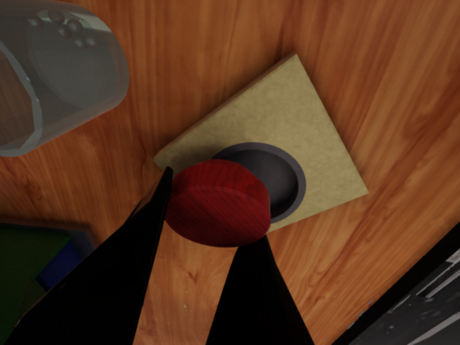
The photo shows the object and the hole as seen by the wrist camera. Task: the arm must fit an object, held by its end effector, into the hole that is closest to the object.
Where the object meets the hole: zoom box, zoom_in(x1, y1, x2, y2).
zoom_in(70, 80, 320, 330)
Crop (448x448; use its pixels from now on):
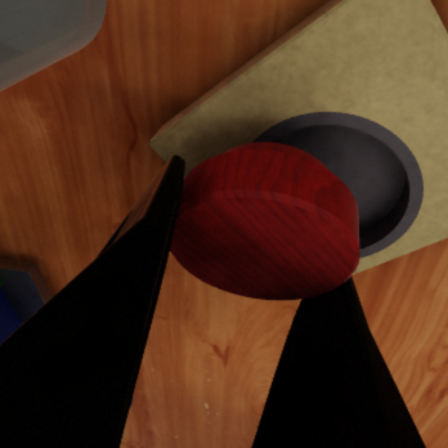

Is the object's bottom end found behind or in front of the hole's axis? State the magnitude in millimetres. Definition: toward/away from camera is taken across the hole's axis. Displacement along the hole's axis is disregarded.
8 mm in front

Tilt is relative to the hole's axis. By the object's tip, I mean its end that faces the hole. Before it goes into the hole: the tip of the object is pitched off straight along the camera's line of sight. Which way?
Toward the lens

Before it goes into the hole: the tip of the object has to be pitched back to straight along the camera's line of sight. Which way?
Away from the lens

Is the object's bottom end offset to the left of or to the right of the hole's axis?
left

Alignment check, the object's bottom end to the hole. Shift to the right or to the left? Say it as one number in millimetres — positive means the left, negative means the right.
-21
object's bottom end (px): (272, 189)
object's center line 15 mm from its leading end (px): (266, 223)
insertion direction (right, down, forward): [0.11, -0.54, 0.83]
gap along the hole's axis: 11 mm
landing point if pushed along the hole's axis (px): (276, 171)
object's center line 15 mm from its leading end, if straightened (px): (265, 216)
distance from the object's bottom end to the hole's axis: 22 mm
